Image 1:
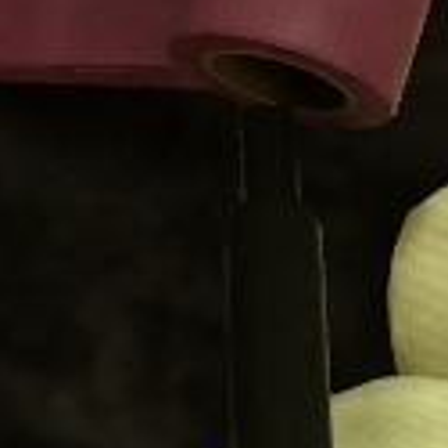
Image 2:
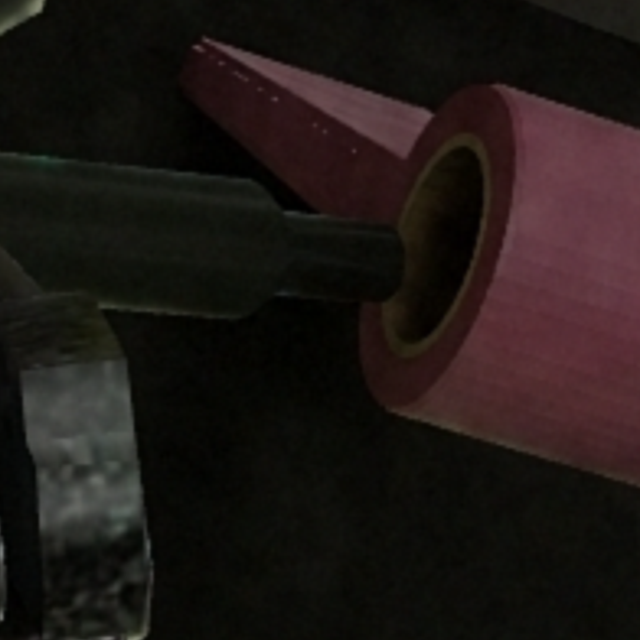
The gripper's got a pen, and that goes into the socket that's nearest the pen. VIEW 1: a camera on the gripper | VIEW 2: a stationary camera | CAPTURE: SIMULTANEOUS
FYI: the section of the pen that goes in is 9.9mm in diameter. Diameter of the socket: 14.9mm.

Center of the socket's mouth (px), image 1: [278, 82]
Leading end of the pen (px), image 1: [267, 114]
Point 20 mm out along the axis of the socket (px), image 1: [219, 261]
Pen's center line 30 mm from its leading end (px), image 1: [279, 387]
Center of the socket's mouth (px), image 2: [435, 245]
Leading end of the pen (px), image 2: [378, 262]
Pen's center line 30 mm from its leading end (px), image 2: [46, 229]
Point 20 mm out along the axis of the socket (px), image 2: [184, 166]
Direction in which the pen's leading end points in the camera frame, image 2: [0.78, 0.11, 0.61]
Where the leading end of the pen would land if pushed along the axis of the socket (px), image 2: [410, 272]
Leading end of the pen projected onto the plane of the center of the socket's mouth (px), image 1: [274, 92]
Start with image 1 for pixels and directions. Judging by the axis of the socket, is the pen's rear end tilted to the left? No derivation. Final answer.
No
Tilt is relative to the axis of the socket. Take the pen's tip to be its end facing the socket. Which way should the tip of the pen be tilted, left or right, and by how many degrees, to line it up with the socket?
Right, 19 degrees
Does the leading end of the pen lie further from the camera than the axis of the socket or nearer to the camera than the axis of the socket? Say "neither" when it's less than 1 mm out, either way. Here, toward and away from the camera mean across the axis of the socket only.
Further
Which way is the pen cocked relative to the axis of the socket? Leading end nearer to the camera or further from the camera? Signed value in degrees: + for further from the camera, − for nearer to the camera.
10
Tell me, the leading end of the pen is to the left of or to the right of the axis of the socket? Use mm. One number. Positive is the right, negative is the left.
0
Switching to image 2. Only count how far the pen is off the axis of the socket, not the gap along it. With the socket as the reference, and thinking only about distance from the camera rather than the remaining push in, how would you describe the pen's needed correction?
Closer to the camera
